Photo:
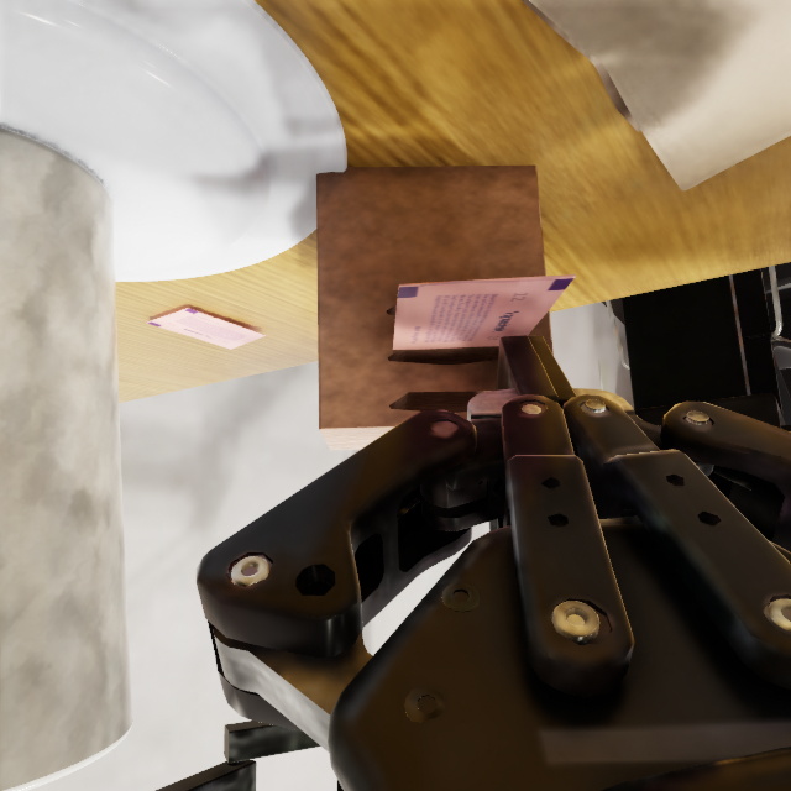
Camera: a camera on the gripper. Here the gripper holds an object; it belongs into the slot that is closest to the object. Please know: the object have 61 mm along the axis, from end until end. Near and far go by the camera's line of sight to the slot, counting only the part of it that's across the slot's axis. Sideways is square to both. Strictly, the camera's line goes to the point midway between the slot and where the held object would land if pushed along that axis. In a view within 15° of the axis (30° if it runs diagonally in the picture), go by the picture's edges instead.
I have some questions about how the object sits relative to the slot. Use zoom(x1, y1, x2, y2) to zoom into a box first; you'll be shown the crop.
zoom(310, 150, 570, 410)
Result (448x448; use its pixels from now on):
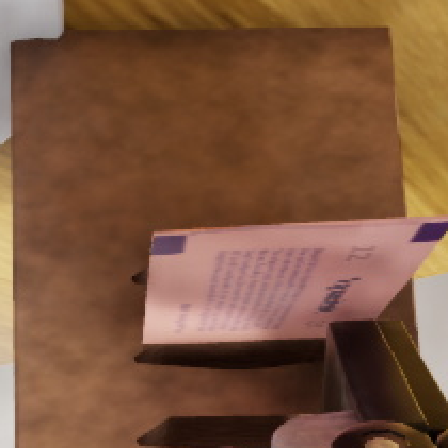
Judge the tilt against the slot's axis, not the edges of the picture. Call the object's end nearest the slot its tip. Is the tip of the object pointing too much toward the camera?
No
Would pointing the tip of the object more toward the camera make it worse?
No
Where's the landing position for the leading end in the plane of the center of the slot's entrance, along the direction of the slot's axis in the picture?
(247, 351)
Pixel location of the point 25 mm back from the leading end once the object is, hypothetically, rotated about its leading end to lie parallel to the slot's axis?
(275, 290)
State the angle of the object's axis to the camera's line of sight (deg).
13
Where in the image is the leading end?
(252, 340)
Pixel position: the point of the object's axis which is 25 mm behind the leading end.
(270, 303)
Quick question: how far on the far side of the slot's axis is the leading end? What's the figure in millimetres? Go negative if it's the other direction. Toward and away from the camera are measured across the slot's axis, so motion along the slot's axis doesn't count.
-0.2
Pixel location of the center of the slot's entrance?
(249, 351)
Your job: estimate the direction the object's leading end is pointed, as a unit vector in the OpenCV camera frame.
[0.00, 0.13, 0.99]
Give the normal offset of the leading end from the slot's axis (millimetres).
0.4
